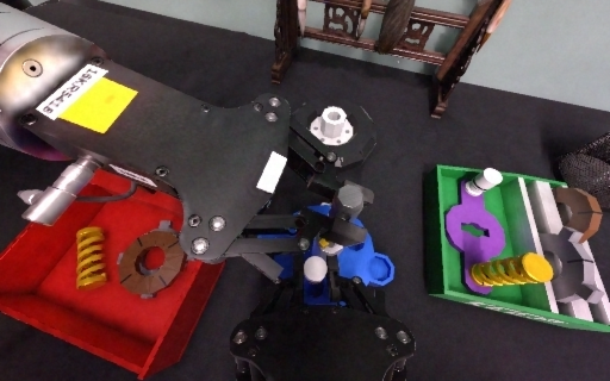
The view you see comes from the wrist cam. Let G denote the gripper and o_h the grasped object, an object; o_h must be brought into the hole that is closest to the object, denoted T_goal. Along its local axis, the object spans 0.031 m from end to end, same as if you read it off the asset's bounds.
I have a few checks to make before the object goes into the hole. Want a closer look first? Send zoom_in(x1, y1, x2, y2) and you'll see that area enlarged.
zoom_in(260, 210, 380, 330)
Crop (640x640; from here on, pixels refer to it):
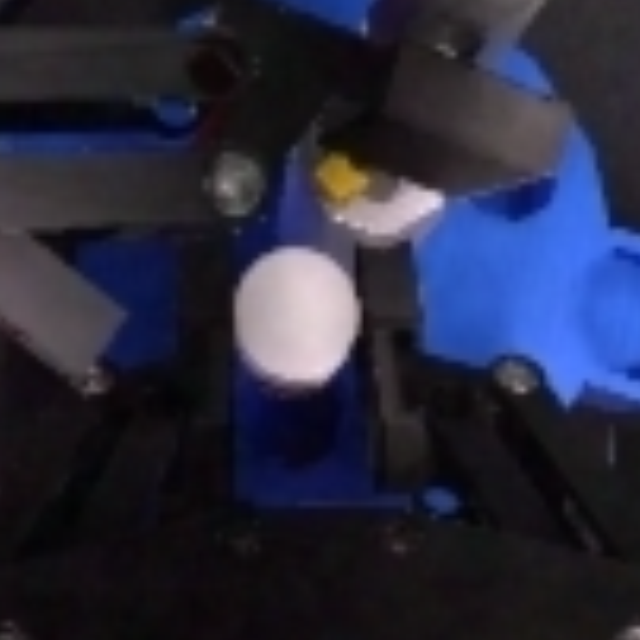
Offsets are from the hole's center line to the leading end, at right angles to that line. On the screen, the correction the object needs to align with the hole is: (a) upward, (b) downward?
(b) downward
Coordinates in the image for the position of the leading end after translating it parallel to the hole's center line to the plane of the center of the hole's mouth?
(284, 347)
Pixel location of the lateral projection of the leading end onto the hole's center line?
(298, 404)
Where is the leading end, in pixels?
(288, 339)
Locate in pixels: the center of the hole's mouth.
(294, 408)
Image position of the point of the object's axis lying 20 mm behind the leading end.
(293, 322)
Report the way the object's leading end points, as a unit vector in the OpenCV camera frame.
[0.00, 0.47, 0.88]
